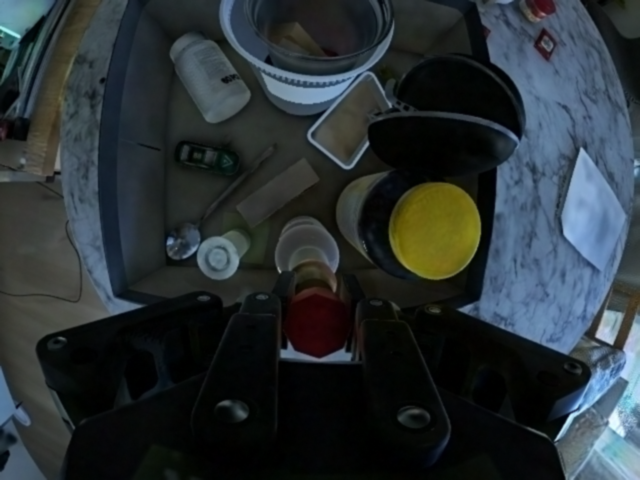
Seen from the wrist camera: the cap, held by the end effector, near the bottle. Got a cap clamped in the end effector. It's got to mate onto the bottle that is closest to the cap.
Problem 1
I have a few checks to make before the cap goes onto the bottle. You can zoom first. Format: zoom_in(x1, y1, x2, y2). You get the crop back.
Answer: zoom_in(250, 240, 370, 360)
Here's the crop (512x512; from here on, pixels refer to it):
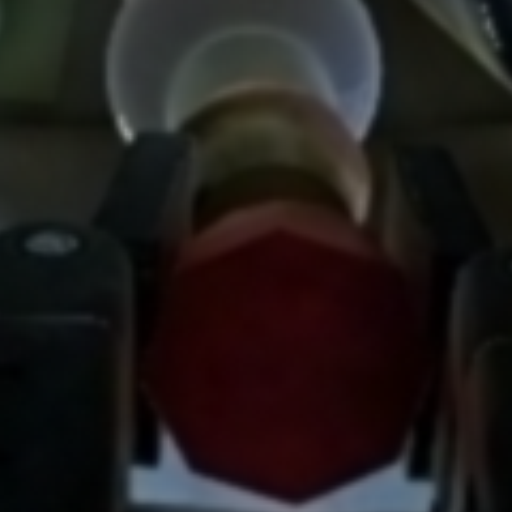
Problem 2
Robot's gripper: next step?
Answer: Swing the cap's back end 9 deg away from the viewer, pivoting on its leading end. Then guide it straight on.
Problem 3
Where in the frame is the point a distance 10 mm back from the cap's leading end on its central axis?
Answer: (288, 356)
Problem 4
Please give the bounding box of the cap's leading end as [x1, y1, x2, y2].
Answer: [161, 202, 412, 441]
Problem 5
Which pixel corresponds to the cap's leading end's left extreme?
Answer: (161, 344)
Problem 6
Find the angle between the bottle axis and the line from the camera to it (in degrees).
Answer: 21
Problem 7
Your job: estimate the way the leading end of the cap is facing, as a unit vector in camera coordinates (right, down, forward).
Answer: [-0.02, -0.01, 1.00]
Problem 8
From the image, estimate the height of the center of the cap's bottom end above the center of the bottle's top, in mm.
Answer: 20.7
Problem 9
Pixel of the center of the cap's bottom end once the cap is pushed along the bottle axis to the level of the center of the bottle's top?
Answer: (273, 247)
